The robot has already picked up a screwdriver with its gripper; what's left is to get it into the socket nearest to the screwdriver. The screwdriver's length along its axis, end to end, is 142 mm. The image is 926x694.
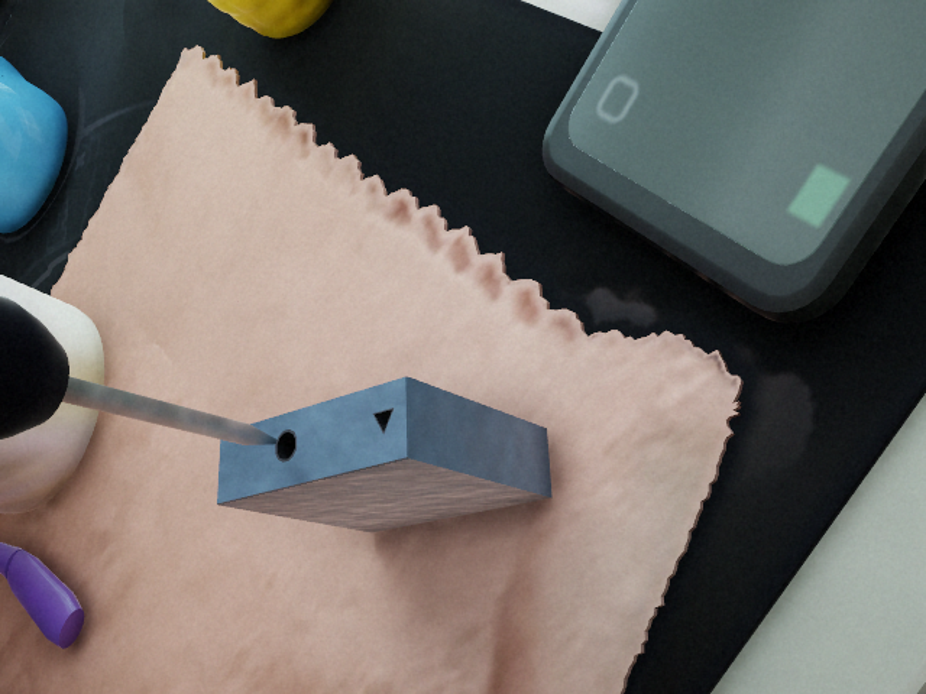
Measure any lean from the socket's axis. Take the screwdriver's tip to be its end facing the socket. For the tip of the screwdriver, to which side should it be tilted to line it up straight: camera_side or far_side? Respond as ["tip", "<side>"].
["tip", "camera_side"]
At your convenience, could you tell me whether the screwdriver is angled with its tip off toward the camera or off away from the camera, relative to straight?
Away
